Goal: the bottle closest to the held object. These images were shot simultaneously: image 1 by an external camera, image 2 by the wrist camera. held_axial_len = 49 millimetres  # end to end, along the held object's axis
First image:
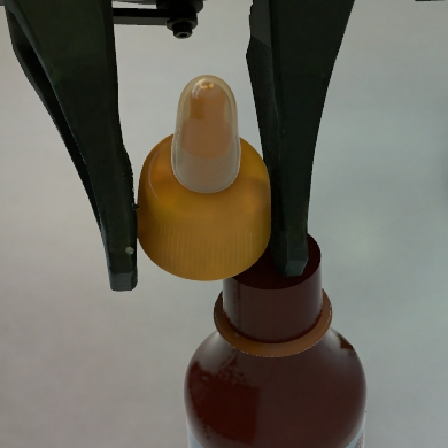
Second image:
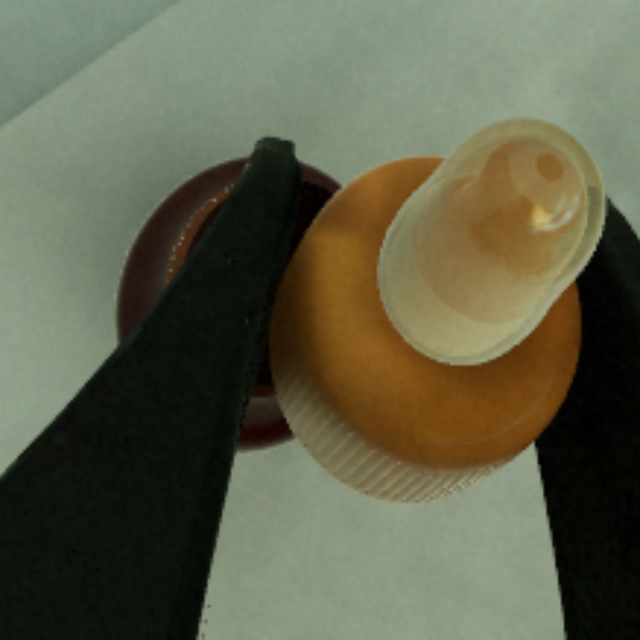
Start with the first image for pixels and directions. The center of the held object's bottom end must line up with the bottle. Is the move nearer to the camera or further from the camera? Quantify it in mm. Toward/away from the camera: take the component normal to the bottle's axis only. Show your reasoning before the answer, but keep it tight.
Leading end at [203, 226], bottle at [271, 255]
Gap along the axis ≈ 7.6 mm
Pushed straight on, it lands at [205, 249]
Its miss has a component of 8.2 px further from the camera
Scale that way ≈ 2.73 px/mm
Offset = 8.2 / 2.73 = 3.0 mm
Answer: 3.0 mm nearer
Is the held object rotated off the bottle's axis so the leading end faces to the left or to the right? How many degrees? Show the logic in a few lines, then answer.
Leading end at [203, 226]
30 mm back along its center line: [208, 148]
If it were straight, that would be at [198, 126]
The difference has a component of 10.0 px to the right
At about 4.46 px/mm, that's 10.0 / 4.46 = 2.2 mm
Its tail end leans asin(2.2 / 30) = 4° that way, so its leading end points to the left
Answer: 4° left
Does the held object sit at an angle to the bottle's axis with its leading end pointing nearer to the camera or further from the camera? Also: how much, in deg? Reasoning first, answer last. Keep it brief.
If it were straight, the held object would be seen about 49° from end-on
It's seen about 35° from end-on
Its tail end leans 49 - 35 = 14° nearer to the camera, so its leading end points further from the camera
Answer: 14° further
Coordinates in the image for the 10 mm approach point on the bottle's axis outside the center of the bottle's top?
[271, 224]
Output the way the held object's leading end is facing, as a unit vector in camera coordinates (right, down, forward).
[-0.13, 0.58, 0.81]
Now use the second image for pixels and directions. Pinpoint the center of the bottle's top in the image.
[278, 275]
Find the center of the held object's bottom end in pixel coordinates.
[405, 334]
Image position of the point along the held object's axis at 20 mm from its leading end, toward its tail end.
[445, 277]
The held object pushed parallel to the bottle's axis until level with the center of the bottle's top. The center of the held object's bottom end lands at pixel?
[392, 334]
